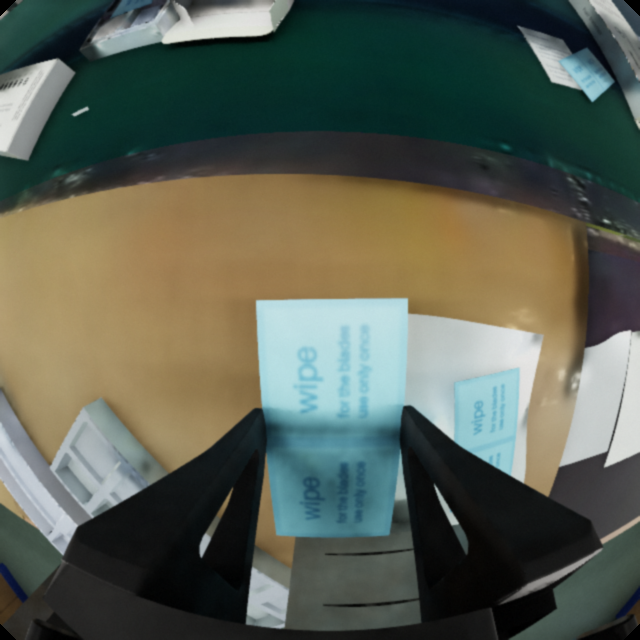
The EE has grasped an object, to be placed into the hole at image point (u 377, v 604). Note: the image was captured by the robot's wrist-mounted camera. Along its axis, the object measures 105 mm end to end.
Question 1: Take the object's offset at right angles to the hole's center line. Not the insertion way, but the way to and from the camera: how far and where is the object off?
21.4 mm too far from the camera
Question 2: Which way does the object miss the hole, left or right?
left
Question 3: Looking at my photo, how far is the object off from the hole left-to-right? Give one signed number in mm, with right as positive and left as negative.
-24.7 mm
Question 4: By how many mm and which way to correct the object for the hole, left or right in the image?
24.7 mm right
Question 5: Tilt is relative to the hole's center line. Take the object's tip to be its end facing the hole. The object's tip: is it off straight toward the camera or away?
Toward, by 10°.
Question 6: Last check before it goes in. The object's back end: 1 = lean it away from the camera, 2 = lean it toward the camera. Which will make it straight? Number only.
2
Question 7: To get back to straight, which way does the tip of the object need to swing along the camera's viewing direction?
Away from the camera
